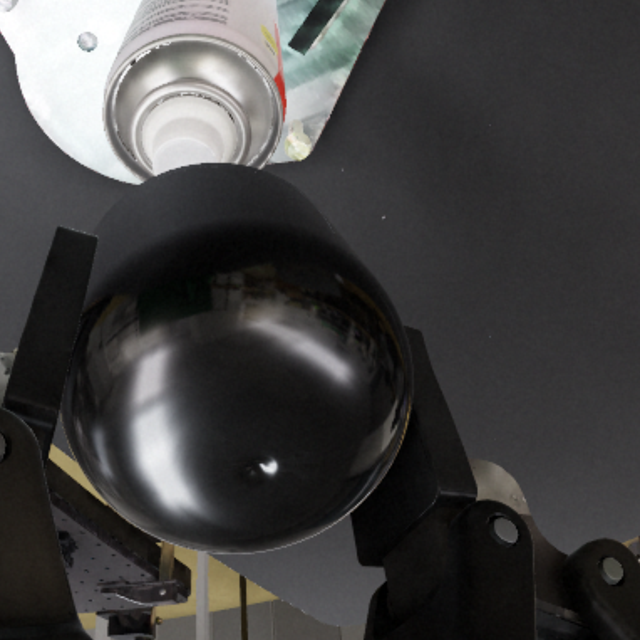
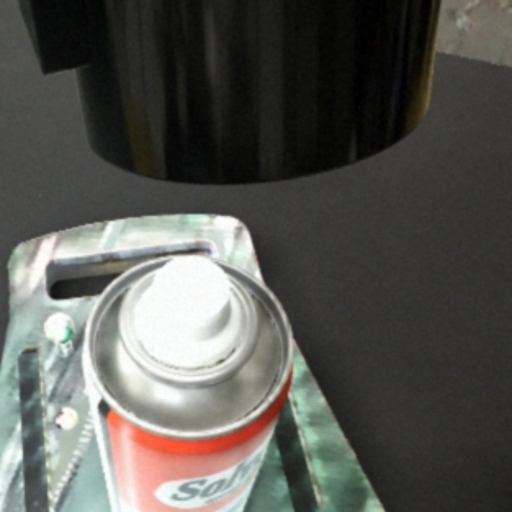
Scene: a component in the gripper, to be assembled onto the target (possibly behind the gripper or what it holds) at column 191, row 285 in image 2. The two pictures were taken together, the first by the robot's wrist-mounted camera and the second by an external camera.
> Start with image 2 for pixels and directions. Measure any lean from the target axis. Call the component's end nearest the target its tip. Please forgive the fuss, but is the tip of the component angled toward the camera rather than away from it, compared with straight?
Yes
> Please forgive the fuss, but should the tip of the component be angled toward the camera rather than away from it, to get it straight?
No
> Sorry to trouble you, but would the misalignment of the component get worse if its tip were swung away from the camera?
No
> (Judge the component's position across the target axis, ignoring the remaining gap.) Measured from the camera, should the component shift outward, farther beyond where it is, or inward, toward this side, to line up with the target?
Inward
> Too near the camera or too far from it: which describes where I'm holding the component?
Too far from it.
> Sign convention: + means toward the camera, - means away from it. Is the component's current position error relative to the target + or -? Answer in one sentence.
The error is -.
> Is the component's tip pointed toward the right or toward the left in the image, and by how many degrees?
Toward the right, 9°
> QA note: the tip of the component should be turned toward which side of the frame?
Left
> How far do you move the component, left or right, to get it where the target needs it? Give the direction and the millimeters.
6 mm left
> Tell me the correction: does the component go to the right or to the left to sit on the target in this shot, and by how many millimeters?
To the left, 6 millimeters
